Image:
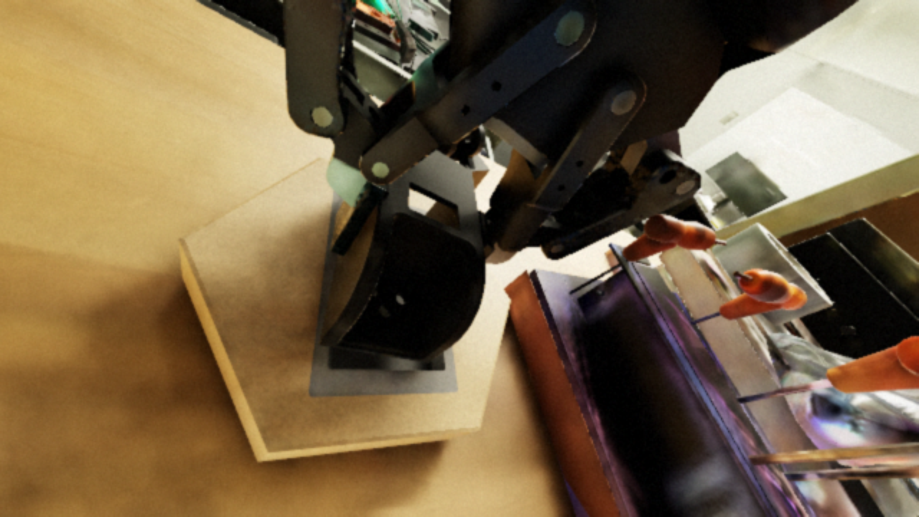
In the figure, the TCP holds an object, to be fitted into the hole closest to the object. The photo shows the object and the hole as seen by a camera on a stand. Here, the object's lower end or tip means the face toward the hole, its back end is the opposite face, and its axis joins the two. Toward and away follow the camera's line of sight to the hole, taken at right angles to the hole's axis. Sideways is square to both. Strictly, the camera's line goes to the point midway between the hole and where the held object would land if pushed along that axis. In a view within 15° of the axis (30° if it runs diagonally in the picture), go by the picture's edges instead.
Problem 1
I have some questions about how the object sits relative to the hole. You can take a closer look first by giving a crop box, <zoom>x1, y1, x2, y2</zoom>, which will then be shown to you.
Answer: <zoom>230, 120, 560, 450</zoom>
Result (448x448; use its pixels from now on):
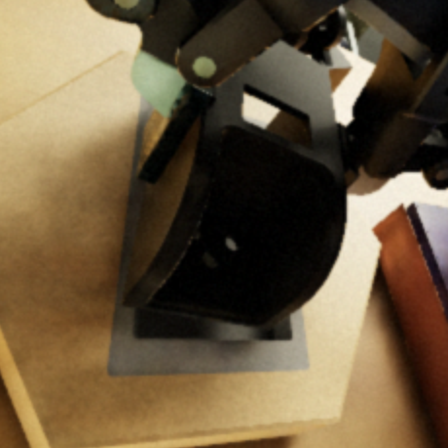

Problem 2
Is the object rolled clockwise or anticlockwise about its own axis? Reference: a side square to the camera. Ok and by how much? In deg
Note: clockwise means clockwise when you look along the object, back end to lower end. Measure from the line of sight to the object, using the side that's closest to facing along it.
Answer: anticlockwise, 29°

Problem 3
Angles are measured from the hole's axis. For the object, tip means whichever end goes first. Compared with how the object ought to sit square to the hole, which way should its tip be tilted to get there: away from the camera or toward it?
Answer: Away from the camera

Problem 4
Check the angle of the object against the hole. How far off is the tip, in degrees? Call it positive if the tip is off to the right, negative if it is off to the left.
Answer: -3°

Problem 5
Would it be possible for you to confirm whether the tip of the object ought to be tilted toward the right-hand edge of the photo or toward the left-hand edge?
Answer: It ought to be tilted toward the right-hand edge.

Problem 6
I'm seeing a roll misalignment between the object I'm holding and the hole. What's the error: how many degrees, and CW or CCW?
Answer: 5° CW
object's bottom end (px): [212, 201]
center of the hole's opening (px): [218, 213]
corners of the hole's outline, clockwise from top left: [154, 103], [270, 139], [293, 341], [132, 338]
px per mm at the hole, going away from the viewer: 2.3
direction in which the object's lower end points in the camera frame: [-0.60, 0.52, 0.61]
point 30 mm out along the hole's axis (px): [258, 164]
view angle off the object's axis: 42°
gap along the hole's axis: 3.2 mm
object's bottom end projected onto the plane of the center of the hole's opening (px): [209, 206]
